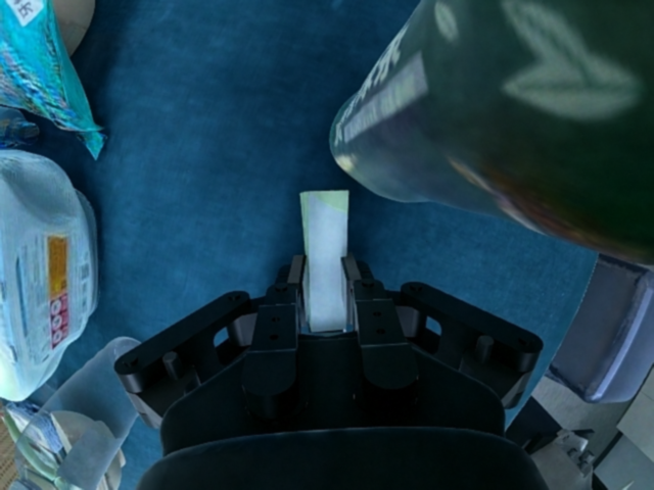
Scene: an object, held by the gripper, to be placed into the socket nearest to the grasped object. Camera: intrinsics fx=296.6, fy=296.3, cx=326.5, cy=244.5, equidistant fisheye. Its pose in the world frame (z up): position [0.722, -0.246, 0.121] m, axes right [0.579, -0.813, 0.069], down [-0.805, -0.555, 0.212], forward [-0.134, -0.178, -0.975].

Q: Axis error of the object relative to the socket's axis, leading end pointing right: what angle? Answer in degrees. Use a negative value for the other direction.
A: 1
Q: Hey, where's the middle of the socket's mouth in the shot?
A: [326, 327]
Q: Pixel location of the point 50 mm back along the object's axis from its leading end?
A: [326, 239]
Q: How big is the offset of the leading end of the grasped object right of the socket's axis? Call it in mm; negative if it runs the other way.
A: 0.5
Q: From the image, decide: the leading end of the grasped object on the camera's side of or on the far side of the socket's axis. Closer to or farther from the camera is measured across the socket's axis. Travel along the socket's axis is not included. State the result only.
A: Camera's side
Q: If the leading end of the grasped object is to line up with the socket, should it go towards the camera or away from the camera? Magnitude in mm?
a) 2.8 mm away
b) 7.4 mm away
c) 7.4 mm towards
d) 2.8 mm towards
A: b
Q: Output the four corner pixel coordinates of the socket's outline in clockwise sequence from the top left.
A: [308, 323], [344, 322], [346, 331], [308, 333]
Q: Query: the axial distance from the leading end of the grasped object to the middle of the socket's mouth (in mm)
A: 4.0 mm
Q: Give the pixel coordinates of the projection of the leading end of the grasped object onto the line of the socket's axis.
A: [326, 321]
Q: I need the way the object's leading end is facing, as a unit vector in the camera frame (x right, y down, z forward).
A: [0.01, 0.98, 0.20]
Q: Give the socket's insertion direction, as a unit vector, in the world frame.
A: [-0.81, -0.58, 0.00]
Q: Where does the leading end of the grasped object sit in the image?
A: [327, 327]
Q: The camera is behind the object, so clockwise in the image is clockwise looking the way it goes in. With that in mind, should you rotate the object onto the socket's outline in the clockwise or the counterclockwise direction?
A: Rotate it in the clockwise direction.
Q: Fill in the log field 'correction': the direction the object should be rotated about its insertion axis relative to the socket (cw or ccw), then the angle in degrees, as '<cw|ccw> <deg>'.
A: cw 5
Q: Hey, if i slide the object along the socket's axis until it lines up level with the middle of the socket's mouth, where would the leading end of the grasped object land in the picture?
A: [327, 333]
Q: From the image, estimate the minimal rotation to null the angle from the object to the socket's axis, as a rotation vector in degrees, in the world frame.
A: [0, -1, 0]
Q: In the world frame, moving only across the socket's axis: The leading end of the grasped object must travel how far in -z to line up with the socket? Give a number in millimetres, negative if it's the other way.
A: 7.4
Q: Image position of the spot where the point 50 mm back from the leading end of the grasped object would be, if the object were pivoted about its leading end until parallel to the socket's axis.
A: [327, 239]
